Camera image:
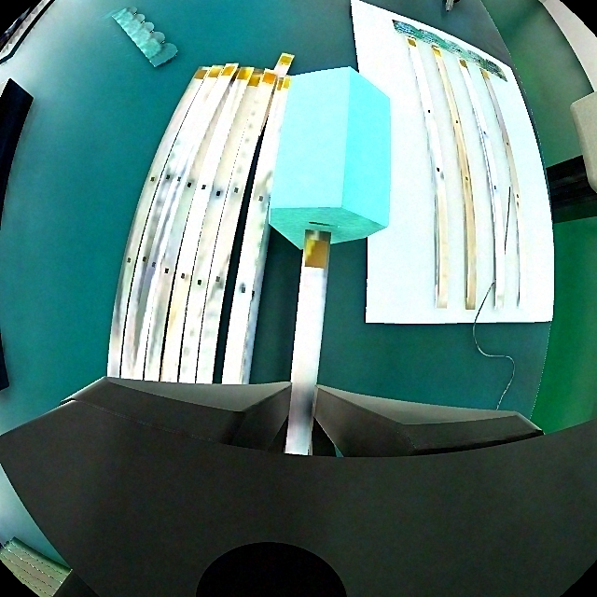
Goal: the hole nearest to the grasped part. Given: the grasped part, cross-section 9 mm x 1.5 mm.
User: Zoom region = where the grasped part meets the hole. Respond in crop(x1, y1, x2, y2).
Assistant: crop(270, 190, 380, 300)
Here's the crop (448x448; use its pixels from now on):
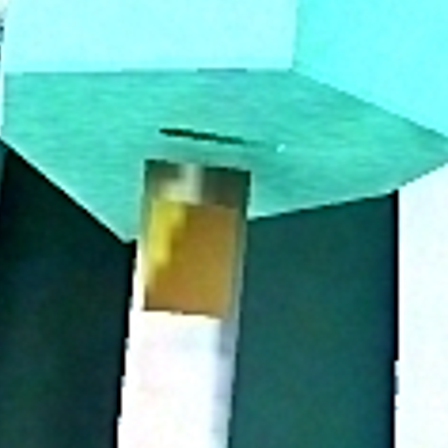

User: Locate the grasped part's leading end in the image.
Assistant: (198, 166)

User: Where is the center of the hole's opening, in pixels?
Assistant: (222, 139)

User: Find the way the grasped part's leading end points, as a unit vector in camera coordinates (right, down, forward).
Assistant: [0.10, -1.00, 0.00]

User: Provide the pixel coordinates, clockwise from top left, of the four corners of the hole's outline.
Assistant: (163, 126), (286, 145), (278, 152), (158, 133)

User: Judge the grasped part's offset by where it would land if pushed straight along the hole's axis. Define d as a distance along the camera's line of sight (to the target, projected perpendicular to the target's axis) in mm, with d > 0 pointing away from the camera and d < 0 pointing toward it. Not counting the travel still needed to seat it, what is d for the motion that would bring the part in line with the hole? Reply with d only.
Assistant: -5.9

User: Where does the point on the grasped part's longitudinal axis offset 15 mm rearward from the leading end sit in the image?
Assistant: (182, 339)

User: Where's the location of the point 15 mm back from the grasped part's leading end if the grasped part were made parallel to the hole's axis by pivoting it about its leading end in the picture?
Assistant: (179, 339)

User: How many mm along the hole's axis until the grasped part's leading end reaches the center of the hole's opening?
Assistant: 1.1 mm

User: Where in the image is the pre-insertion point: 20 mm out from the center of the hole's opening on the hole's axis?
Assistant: (195, 386)

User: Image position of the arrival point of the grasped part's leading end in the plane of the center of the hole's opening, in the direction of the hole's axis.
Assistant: (199, 153)

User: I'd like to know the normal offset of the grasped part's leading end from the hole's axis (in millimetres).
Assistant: 6.1 mm
